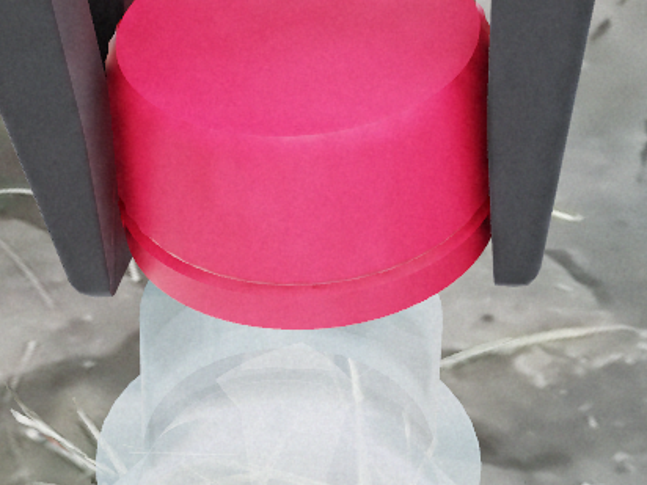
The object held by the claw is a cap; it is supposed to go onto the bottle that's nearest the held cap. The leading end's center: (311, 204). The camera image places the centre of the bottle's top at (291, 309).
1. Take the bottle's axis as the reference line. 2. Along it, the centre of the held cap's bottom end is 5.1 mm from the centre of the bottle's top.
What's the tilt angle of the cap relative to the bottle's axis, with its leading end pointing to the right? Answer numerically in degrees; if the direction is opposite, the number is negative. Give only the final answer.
5

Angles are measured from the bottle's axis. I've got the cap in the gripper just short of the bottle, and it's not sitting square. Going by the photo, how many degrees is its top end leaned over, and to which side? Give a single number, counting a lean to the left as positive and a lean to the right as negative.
5°

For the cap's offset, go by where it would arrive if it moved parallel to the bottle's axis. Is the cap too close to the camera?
No.

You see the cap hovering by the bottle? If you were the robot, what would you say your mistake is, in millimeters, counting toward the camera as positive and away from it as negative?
-7.4 mm

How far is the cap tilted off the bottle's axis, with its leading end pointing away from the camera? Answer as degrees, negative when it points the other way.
0
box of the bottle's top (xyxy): [139, 215, 442, 416]
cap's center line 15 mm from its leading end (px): (299, 56)
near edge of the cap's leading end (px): (309, 330)
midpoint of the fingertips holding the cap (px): (312, 264)
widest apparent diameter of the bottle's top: 303 px
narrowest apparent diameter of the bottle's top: 201 px
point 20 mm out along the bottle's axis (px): (295, 110)
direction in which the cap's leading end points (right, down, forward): [0.07, 0.88, 0.47]
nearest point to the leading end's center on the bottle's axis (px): (292, 261)
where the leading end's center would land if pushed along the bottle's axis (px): (310, 252)
